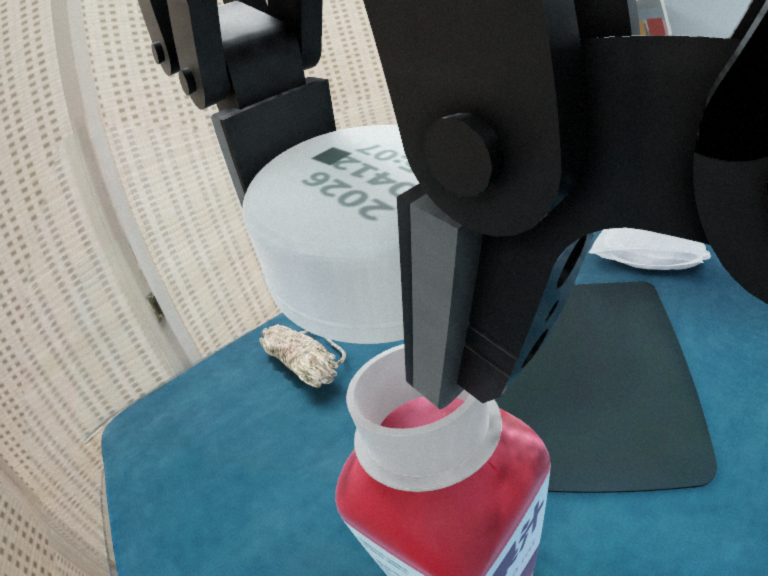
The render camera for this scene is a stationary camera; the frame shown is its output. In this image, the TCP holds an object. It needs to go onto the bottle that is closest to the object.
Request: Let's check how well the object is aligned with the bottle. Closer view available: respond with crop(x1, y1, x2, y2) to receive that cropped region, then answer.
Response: crop(240, 116, 700, 576)
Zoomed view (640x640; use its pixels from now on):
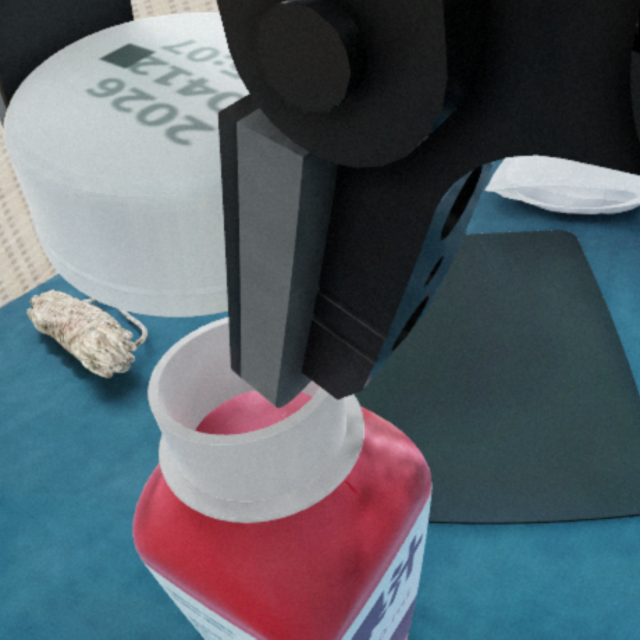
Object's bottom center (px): x=188, y=189
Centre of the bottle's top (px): x=240, y=368
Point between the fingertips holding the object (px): x=183, y=221
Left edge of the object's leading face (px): x=38, y=220
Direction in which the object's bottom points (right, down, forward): [0.07, 0.68, 0.73]
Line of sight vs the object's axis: 49°
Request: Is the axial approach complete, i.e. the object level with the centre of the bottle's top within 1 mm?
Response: No
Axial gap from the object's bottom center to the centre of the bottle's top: 35.5 mm
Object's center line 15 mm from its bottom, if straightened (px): x=155, y=79
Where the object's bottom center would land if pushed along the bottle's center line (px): x=245, y=387
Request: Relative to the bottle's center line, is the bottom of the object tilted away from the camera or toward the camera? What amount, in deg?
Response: Away, 23°
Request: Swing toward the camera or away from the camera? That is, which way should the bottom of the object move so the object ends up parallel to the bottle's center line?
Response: Toward
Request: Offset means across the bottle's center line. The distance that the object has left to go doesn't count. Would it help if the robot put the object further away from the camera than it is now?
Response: Yes
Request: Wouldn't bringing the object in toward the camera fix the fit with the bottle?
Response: No
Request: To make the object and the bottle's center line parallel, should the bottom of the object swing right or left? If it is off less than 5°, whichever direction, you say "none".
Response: Right
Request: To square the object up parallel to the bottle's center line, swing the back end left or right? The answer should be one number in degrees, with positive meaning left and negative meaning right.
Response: 7
